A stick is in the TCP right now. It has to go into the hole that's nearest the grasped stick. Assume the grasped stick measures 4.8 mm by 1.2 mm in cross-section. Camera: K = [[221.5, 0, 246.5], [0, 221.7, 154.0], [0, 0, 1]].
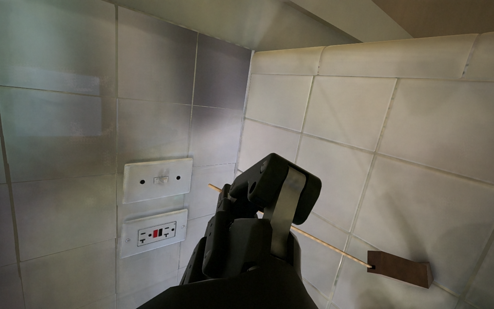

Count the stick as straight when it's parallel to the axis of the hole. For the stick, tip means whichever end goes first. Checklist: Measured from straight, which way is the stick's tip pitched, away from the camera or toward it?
The tip is pitched 5.0° away from the camera.
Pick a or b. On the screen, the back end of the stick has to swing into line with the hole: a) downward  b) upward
a
